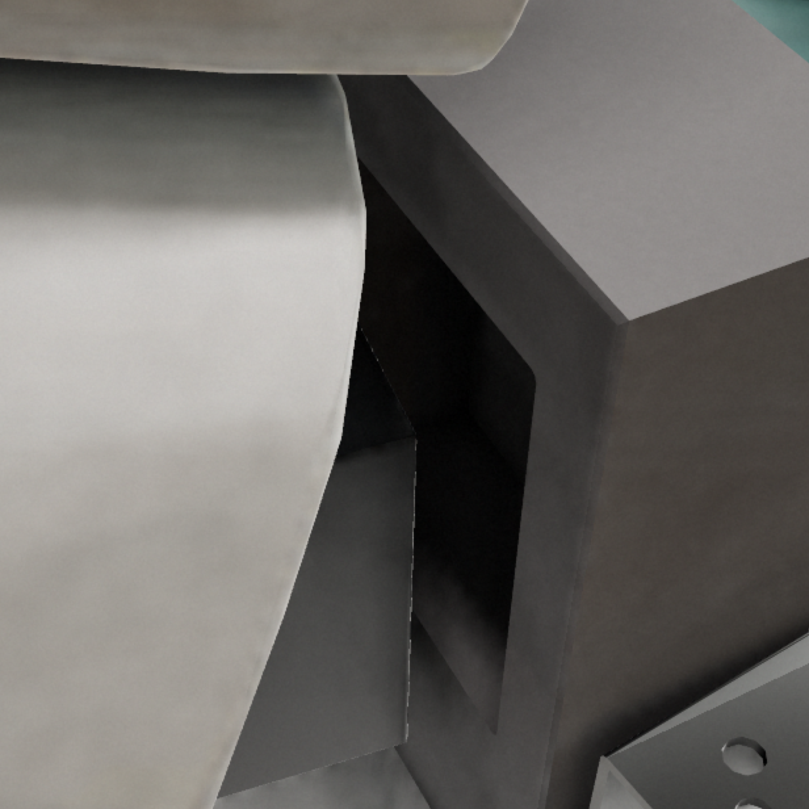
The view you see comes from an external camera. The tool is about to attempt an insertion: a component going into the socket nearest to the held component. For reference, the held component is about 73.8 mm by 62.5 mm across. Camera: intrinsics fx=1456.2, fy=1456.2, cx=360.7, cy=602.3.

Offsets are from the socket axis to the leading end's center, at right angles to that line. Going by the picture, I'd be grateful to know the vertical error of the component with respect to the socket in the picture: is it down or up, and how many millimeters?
Down, 2 mm
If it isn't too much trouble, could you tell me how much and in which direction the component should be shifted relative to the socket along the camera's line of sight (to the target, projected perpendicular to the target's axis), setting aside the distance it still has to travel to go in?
17 mm toward the camera
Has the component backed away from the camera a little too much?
Yes
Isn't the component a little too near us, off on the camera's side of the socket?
No
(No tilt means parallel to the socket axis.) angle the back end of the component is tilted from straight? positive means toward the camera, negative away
-4°
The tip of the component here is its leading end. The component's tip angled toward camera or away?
toward
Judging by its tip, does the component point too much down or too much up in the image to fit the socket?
down
